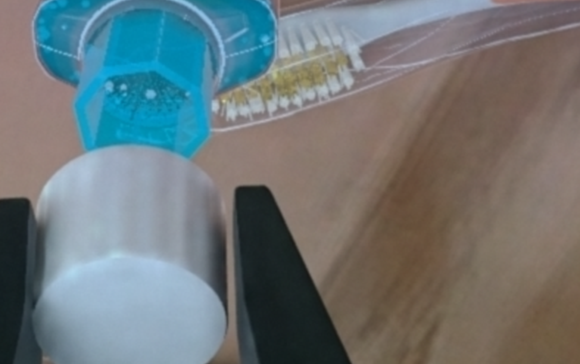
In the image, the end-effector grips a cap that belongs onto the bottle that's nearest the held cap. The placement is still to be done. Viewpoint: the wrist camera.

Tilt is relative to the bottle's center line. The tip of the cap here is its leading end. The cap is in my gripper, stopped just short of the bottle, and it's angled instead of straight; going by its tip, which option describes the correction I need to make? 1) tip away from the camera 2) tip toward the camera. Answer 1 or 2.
1

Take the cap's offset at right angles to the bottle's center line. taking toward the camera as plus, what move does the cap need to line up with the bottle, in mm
+4.6 mm

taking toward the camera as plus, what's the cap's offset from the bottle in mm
-4.6 mm

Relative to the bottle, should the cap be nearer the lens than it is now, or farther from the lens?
Nearer

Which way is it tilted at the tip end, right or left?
left
